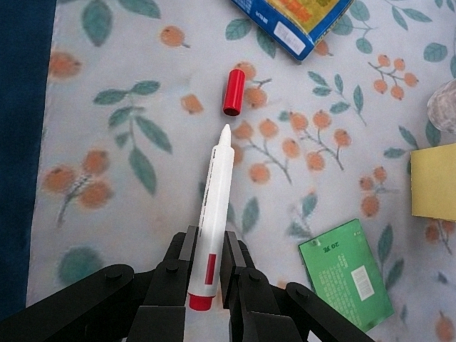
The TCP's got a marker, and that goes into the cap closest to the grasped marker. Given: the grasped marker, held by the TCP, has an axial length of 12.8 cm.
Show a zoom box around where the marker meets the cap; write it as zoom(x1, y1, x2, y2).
zoom(180, 90, 280, 190)
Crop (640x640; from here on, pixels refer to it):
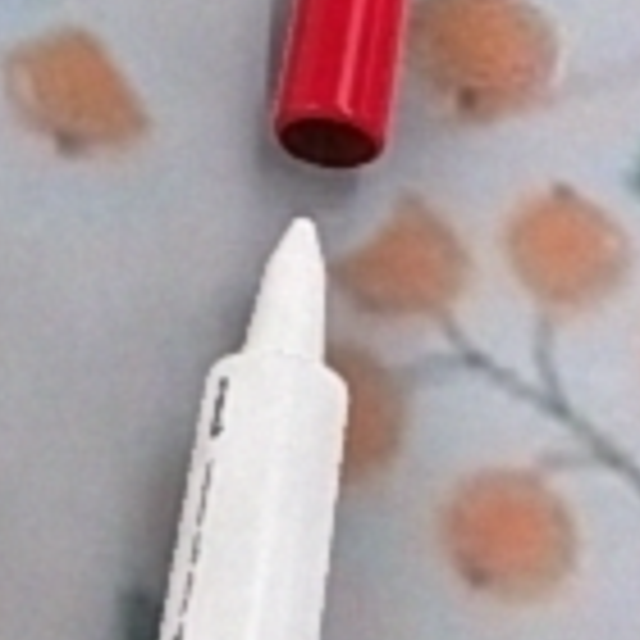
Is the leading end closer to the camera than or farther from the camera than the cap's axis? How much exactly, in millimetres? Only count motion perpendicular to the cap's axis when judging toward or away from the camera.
closer, 2 mm
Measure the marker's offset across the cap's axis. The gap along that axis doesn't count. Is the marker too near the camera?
Yes
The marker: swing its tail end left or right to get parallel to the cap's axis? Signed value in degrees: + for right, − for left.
-0.5
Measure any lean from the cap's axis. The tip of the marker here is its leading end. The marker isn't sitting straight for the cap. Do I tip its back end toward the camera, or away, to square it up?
Away
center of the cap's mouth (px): [328, 144]
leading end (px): [303, 224]
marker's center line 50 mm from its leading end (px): [251, 562]
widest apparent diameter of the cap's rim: 98 px
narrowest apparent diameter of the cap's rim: 48 px
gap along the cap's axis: 13 mm
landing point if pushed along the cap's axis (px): [317, 133]
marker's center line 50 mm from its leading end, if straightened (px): [244, 585]
